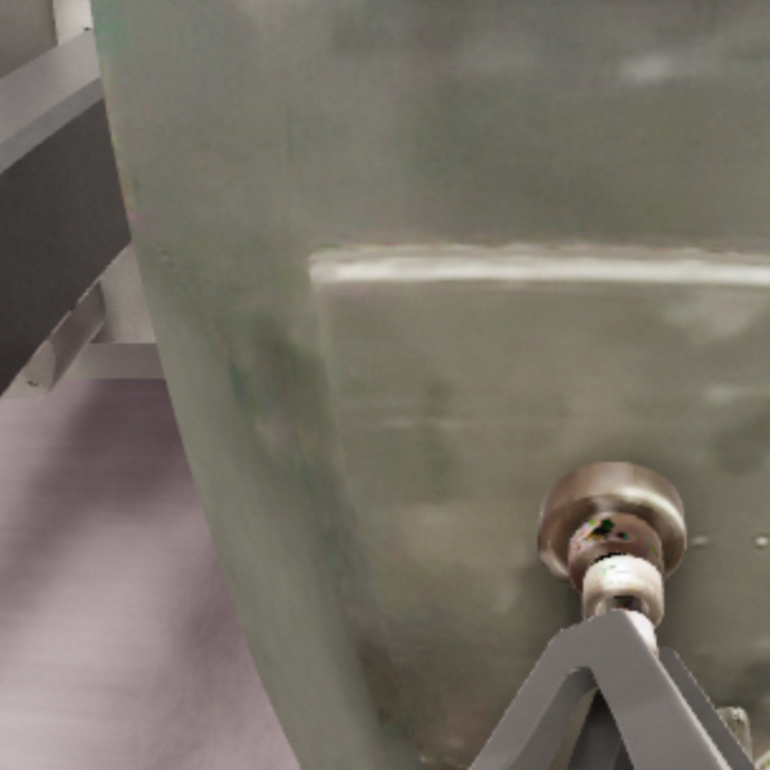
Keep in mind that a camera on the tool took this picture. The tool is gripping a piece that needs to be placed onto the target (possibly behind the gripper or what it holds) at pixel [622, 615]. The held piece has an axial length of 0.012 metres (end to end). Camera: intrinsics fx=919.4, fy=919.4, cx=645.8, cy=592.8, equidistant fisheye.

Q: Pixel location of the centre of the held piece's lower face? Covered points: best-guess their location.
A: (622, 630)
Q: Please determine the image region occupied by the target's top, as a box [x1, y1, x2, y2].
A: [582, 587, 663, 641]
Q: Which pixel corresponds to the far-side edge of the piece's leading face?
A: (623, 652)
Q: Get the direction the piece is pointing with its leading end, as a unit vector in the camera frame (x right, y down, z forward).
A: [-0.08, -0.64, 0.76]
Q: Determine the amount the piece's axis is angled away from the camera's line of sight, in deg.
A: 42°
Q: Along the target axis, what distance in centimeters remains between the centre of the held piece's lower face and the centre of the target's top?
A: 0.64 cm
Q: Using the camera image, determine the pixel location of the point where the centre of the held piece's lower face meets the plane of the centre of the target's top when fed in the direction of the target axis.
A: (622, 605)
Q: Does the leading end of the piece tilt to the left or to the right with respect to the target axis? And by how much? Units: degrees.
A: left, 3°
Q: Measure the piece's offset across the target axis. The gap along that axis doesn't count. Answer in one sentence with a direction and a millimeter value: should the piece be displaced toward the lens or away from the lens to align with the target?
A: It should be displaced 2.9 mm away from the lens.
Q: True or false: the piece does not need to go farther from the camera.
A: False
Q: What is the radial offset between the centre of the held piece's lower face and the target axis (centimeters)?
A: 0.29 cm
